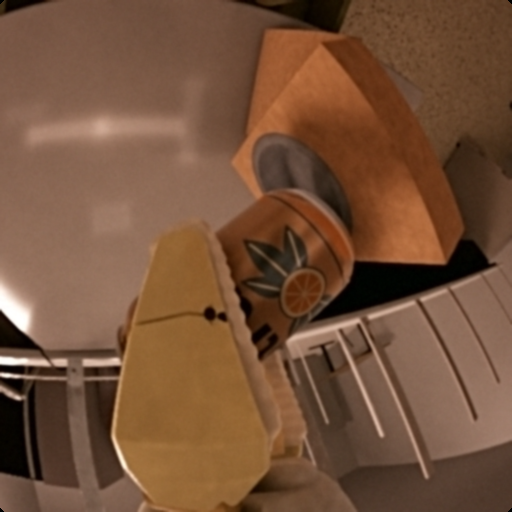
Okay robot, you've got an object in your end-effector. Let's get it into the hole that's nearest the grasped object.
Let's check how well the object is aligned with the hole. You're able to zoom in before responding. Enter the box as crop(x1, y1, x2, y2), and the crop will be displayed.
crop(180, 80, 490, 390)
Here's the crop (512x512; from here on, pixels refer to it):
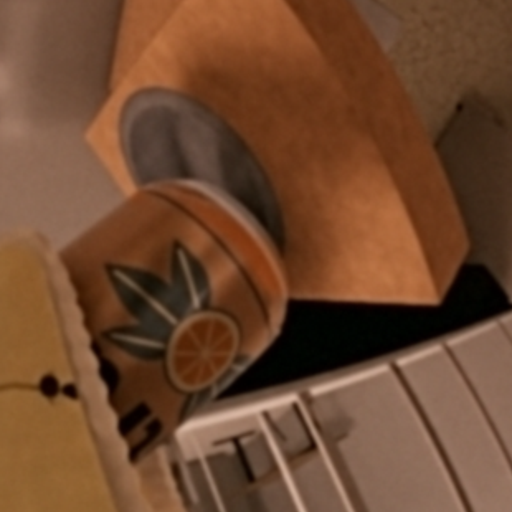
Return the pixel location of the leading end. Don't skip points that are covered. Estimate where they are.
(228, 246)
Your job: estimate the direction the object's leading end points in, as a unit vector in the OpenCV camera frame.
[0.76, -0.63, 0.17]
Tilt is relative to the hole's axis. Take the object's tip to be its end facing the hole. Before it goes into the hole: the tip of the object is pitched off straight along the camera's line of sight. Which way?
Toward the lens
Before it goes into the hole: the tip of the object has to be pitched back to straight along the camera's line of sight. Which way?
Away from the lens
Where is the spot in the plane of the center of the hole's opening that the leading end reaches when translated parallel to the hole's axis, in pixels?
(238, 237)
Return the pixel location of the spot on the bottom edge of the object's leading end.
(275, 307)
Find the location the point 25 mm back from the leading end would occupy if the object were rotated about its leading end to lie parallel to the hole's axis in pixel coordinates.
(175, 291)
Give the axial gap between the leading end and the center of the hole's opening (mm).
5.0
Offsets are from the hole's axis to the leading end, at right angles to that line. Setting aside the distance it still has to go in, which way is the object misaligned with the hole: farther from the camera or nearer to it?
Nearer
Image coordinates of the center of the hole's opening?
(191, 192)
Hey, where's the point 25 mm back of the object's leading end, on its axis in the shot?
(174, 292)
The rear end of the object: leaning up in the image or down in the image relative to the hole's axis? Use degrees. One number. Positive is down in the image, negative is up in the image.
1
